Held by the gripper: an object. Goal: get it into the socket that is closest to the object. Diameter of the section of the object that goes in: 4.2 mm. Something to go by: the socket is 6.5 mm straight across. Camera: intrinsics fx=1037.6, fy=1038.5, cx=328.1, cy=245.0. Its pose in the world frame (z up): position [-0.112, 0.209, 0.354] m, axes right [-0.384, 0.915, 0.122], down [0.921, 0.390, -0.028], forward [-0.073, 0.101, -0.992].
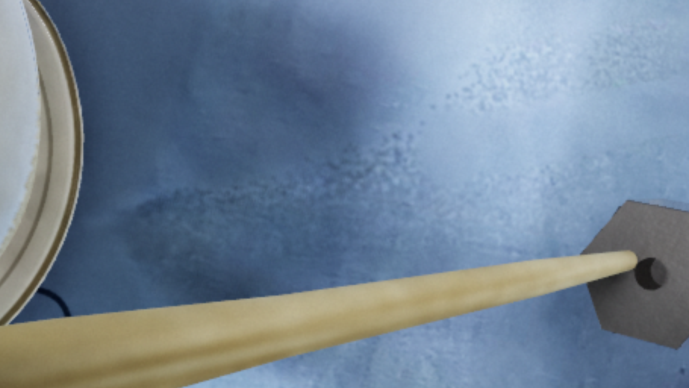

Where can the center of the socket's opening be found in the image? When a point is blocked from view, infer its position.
[650, 274]
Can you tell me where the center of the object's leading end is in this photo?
[629, 260]
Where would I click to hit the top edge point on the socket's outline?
[647, 257]
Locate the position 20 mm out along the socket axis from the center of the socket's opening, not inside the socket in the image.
[616, 281]
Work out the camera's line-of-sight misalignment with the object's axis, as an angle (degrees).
17°
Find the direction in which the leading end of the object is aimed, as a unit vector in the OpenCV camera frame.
[0.54, -0.05, 0.84]
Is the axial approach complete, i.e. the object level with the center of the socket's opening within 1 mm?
Yes
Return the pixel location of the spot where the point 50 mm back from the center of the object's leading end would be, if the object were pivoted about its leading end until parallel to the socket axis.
[526, 276]
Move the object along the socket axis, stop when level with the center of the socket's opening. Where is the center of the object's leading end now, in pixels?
[630, 259]
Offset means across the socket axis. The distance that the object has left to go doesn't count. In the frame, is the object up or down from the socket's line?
It's up from the line in the frame.
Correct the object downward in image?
Yes
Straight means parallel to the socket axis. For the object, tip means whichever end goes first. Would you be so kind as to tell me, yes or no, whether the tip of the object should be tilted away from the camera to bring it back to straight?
No
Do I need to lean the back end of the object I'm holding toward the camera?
No.
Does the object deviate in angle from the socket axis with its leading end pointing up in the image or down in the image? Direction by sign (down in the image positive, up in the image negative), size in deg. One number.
-1
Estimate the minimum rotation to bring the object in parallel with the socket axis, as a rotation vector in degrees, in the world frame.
[2, 1, 0]
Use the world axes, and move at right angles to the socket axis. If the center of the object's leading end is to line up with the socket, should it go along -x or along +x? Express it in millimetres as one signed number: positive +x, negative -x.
1.5
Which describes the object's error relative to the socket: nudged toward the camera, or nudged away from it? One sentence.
It's nudged away from the camera.
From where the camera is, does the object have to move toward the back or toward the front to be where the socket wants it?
front
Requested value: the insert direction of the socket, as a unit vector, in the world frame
[-0.32, 0.59, -0.74]
